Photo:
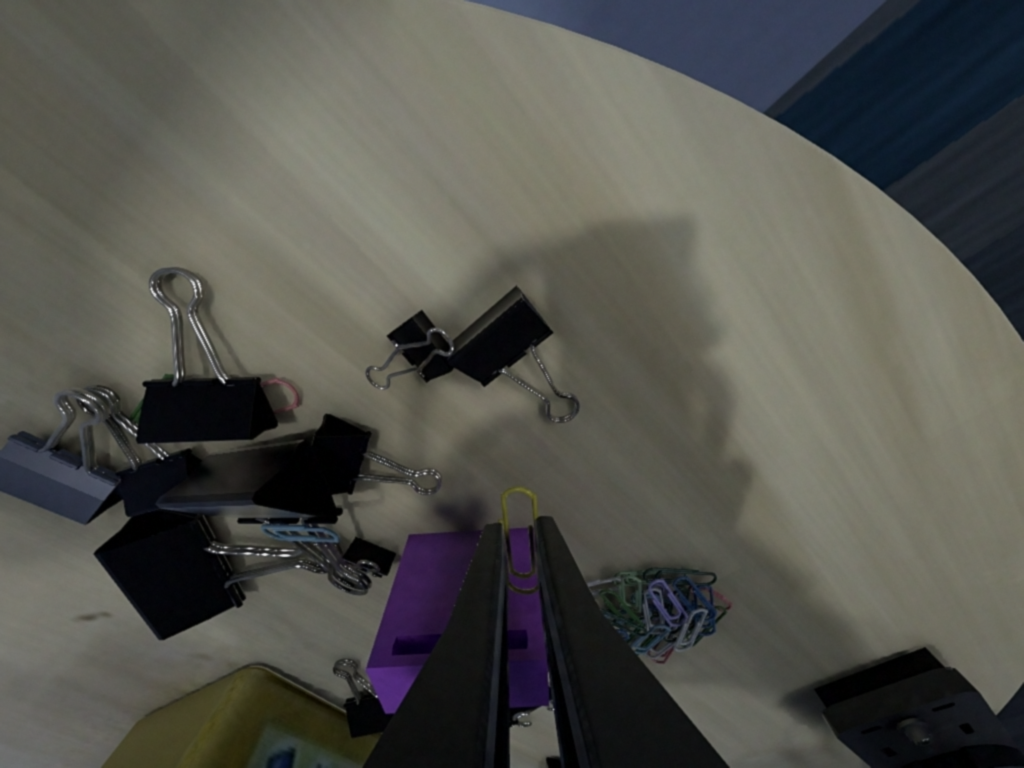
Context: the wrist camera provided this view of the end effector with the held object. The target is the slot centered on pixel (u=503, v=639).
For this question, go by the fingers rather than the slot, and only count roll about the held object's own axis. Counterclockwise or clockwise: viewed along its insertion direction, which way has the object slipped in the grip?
It has slipped clockwise in the grip.

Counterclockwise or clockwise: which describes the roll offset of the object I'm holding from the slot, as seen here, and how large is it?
Clockwise, 9°.

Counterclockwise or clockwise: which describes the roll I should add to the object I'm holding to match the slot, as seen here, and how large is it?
Counterclockwise, 9°.

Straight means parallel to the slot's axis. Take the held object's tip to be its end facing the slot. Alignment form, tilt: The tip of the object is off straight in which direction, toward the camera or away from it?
The tip is off straight by 3° toward the camera.

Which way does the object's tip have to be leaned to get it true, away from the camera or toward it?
Away

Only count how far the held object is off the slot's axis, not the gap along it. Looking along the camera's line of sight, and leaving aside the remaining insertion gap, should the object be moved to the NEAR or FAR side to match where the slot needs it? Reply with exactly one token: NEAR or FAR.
NEAR

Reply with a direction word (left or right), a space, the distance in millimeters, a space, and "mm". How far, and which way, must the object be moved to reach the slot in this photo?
left 8.1 mm

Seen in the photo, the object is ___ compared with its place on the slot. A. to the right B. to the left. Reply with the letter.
A

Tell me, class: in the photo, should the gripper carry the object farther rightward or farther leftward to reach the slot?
It should carry it farther leftward.
